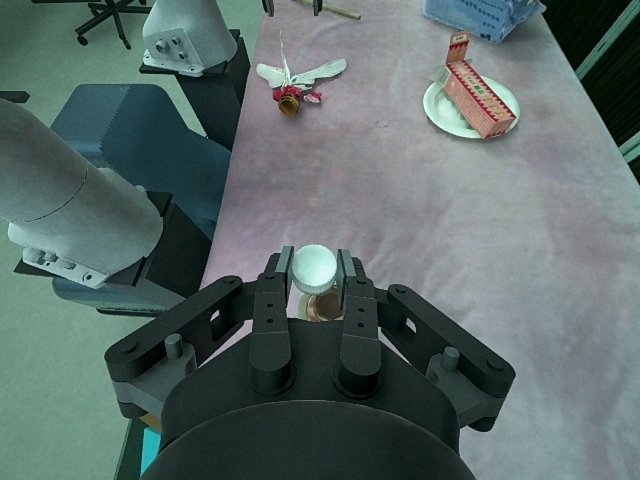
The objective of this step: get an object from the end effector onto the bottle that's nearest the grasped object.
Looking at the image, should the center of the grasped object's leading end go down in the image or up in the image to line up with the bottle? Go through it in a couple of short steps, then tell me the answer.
Bottom at (314, 274), bottle at (330, 303)
Gap along the axis ≈ 15.6 mm
Pushed straight on, it lands at (315, 281)
Its miss has a component of 21.7 px up in the image
Scale that way ≈ 1.43 px/mm
Offset = 21.7 / 1.43 = 15.2 mm
So: down
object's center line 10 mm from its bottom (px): (314, 268)
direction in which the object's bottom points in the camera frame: [-0.03, 0.49, 0.87]
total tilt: 6°
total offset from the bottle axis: 18.3 mm
